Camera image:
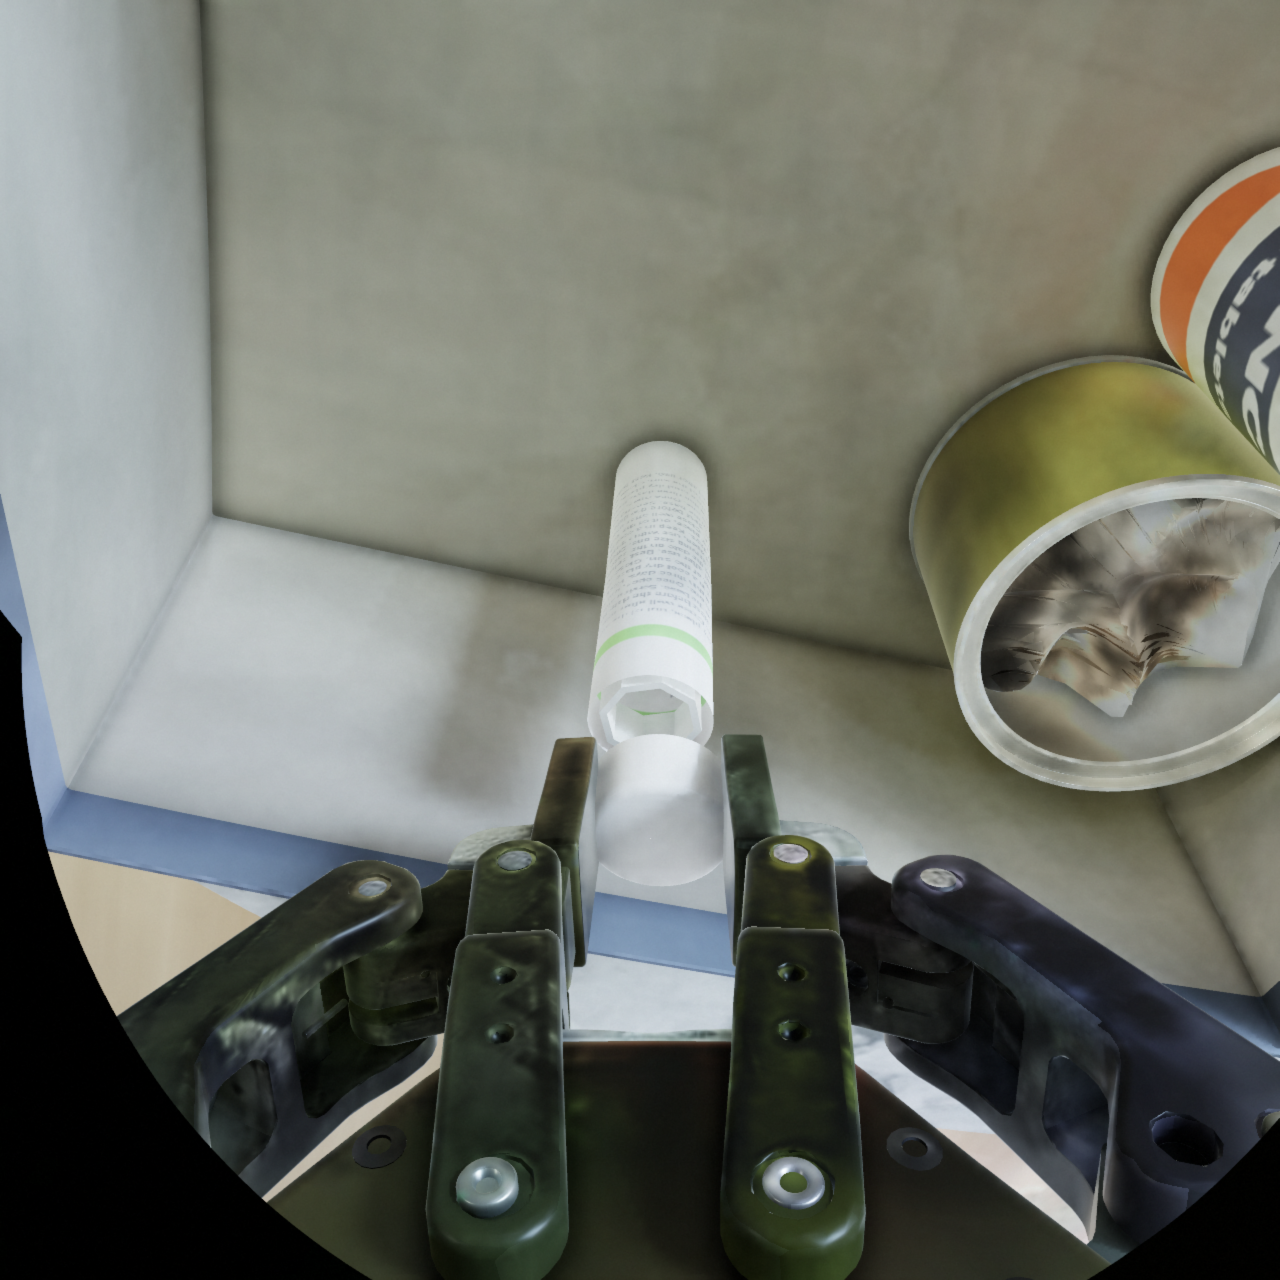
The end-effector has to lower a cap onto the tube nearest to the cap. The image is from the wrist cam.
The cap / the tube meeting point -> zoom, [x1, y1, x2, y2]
[540, 620, 840, 920]
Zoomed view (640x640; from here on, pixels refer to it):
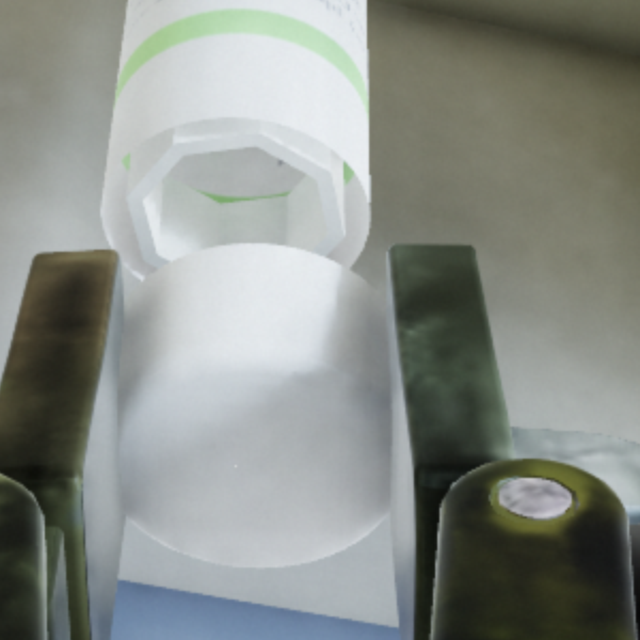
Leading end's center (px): (257, 355)
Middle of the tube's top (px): (235, 217)
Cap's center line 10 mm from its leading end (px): (254, 435)
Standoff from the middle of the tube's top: 15.3 mm
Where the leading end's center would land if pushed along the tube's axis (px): (260, 233)
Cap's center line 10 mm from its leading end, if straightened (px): (255, 443)

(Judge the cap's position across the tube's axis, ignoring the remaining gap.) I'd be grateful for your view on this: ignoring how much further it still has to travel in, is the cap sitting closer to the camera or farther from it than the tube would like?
farther

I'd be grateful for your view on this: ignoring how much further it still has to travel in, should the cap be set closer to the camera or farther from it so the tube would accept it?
closer

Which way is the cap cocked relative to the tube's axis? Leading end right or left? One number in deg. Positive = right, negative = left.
0.8

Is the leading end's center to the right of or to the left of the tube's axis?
Right

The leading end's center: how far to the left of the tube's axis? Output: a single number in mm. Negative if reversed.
-2.2

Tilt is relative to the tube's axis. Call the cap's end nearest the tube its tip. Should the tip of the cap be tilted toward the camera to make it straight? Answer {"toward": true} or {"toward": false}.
{"toward": true}
